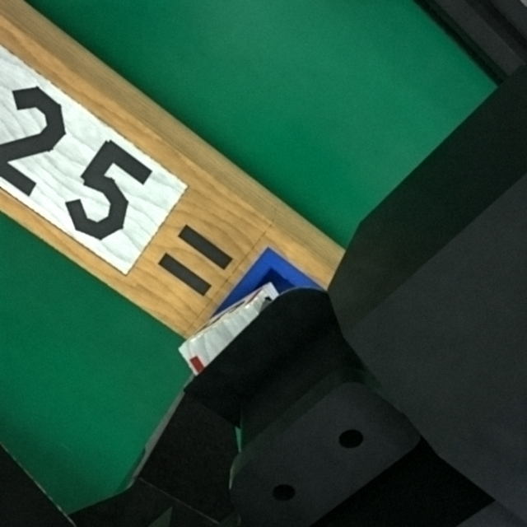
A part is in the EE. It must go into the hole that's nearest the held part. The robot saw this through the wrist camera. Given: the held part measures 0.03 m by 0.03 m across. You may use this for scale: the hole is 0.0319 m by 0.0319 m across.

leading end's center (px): (260, 334)
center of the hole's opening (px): (278, 321)
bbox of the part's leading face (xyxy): [208, 281, 314, 383]
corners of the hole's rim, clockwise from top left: (270, 267), (337, 316), (285, 372), (221, 326)
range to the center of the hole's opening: 17.3 cm
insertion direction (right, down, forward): [0.08, -0.33, 0.94]
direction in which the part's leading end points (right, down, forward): [0.21, -0.18, 0.96]
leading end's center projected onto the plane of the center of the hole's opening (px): (261, 327)

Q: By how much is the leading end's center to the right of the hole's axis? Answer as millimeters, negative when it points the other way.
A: -6.3

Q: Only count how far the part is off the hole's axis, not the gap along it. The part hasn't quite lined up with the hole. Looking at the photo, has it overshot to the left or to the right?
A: It has overshot to the left.

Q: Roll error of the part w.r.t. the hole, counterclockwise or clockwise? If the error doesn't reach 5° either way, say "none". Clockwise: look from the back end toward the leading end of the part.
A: clockwise

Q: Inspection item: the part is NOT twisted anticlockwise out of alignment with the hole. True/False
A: True

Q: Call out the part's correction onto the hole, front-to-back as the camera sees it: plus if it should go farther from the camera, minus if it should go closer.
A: -3.4 mm

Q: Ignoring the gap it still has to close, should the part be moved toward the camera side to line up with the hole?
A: Yes

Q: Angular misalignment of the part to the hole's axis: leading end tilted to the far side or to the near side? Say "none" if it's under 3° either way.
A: far side
